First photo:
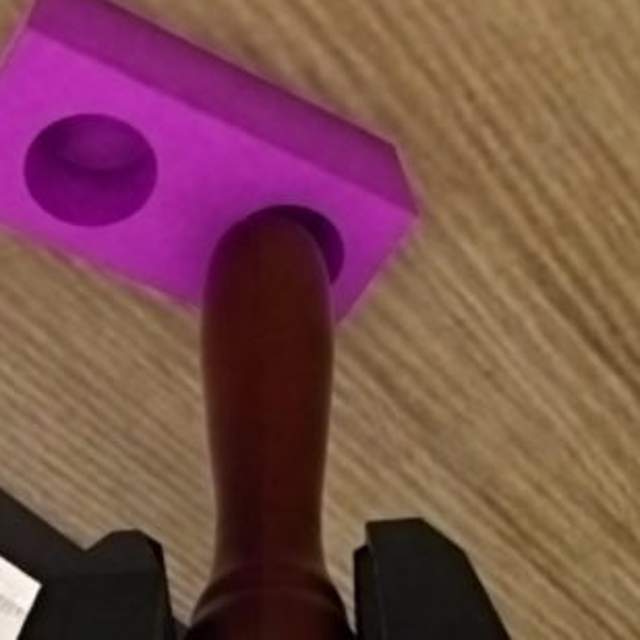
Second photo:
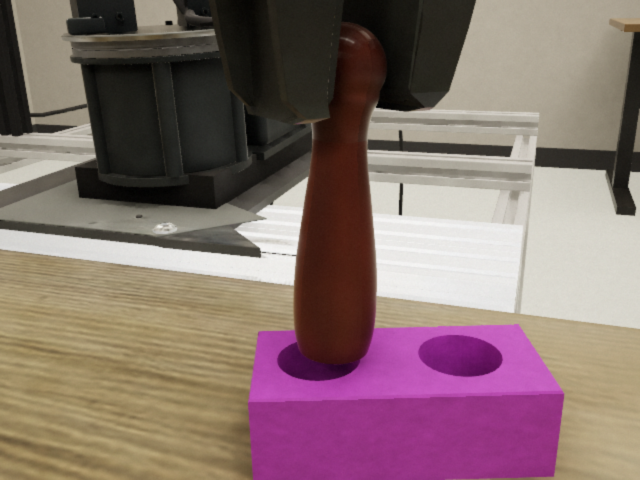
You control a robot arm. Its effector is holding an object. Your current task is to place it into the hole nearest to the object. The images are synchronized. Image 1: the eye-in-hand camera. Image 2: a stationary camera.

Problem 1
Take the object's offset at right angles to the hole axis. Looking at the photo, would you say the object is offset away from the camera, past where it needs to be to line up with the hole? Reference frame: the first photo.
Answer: No
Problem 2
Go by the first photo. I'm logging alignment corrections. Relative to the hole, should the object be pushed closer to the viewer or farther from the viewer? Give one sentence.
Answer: It should be pushed farther from the viewer.
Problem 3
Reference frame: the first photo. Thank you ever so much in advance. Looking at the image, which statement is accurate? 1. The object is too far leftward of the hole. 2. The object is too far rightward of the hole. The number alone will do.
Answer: 1
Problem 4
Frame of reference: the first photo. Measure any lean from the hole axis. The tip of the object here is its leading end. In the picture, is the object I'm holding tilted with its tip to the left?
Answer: No
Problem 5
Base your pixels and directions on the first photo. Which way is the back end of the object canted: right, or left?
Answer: It's canted left.
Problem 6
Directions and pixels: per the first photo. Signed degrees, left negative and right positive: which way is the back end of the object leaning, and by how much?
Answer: -3°
